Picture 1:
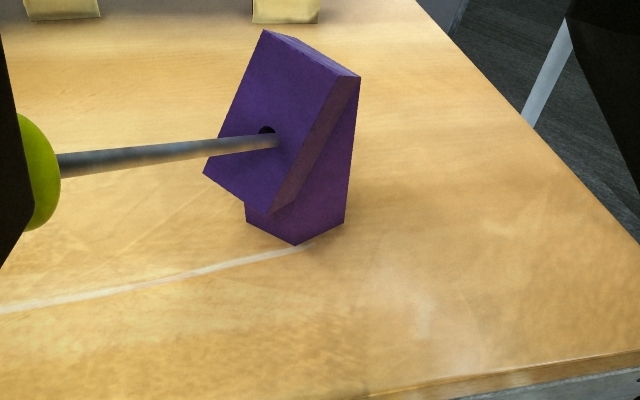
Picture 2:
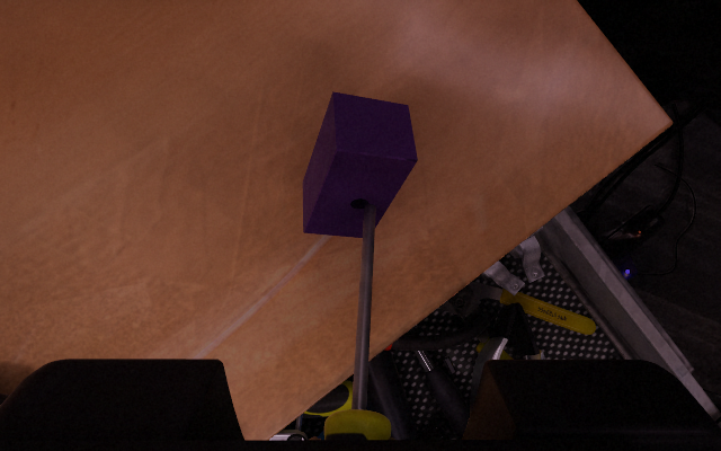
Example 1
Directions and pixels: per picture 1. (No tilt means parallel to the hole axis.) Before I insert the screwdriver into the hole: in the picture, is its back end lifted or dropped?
Lifted
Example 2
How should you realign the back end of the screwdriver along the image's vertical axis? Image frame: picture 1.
Tilt it down
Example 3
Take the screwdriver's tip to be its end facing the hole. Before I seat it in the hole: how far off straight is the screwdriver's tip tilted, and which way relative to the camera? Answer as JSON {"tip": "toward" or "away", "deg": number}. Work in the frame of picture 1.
{"tip": "toward", "deg": 6.0}
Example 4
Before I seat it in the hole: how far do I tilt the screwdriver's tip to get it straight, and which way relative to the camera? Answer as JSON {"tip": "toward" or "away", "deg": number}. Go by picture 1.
{"tip": "away", "deg": 6.0}
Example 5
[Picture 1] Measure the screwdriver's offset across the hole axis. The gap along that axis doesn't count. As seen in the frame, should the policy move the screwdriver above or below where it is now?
Above
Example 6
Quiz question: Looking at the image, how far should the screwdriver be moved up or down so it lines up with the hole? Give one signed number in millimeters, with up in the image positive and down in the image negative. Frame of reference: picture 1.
+1.5 mm
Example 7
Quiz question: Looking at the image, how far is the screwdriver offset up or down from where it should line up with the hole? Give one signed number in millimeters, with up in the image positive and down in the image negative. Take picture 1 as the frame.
-1.5 mm
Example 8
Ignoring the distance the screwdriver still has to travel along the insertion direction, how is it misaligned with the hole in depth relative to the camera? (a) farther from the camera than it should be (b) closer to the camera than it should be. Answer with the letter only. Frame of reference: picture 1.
b
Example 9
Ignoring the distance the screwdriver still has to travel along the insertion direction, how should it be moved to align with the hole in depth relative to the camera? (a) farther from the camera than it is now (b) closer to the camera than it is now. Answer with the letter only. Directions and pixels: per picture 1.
a
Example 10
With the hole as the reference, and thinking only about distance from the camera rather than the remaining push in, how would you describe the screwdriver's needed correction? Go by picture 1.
Further from the camera
